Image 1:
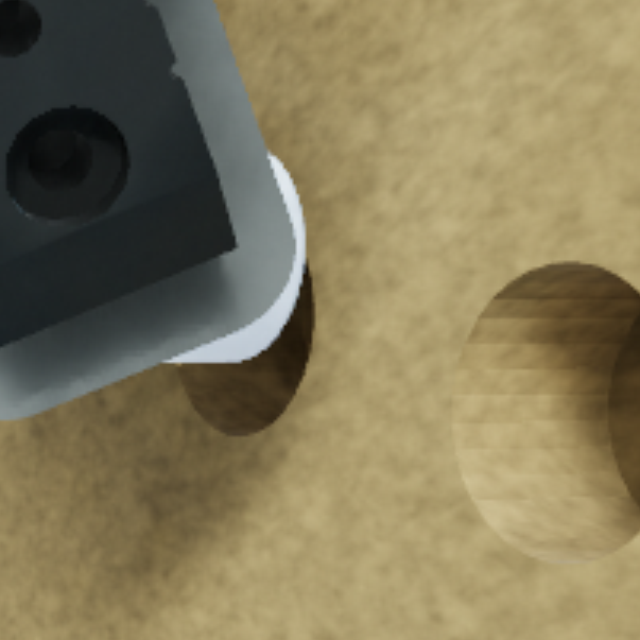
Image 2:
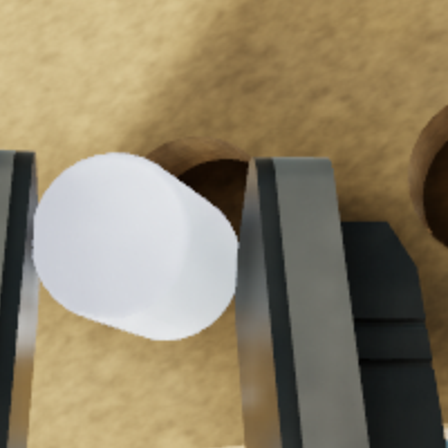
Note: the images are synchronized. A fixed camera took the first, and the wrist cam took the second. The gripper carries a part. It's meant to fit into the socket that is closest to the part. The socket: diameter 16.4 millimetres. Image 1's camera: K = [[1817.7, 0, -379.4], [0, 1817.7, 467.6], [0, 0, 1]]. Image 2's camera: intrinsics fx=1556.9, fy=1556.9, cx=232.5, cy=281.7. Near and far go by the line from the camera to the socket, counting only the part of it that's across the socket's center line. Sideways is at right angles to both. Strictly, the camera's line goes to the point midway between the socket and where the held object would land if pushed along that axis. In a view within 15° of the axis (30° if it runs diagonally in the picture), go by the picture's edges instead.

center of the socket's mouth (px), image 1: x=238, y=318
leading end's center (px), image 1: x=241, y=253
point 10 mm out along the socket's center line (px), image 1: x=111, y=318
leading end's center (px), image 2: x=169, y=266
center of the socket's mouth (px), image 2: x=193, y=217
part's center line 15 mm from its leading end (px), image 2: x=122, y=242
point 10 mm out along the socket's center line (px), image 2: x=165, y=199
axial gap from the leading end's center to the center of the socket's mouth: 2.1 mm
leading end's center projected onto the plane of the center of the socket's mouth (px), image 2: x=175, y=268
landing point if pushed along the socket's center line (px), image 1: x=268, y=253
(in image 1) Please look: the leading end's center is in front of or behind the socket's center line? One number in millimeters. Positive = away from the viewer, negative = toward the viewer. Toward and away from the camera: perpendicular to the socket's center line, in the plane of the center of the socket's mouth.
-3.1
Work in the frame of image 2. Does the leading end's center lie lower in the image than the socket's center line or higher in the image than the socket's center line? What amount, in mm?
lower, 5.4 mm
